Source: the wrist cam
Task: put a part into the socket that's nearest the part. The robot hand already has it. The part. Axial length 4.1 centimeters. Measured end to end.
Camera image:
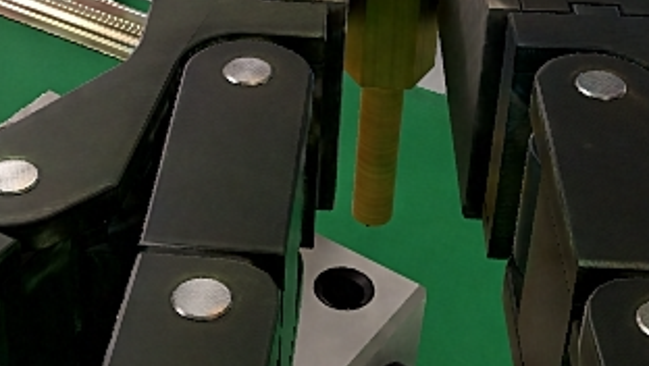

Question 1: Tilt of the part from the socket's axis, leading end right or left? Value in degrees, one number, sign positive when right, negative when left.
1
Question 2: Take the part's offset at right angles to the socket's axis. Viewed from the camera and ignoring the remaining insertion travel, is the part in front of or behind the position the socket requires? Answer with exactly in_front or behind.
in_front
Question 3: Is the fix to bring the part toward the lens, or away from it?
Away from the lens, 2 mm.
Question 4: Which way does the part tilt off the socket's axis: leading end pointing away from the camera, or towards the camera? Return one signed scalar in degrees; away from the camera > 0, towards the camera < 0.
-1
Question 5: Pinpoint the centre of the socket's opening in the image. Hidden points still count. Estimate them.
(344, 288)
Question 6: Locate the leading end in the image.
(371, 217)
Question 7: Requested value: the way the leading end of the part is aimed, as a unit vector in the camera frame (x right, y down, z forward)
[-0.03, 0.83, 0.56]
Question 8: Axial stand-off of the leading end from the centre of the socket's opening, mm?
15 mm
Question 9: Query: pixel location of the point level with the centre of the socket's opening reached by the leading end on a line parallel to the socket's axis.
(361, 304)
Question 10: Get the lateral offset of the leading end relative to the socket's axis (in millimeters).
4
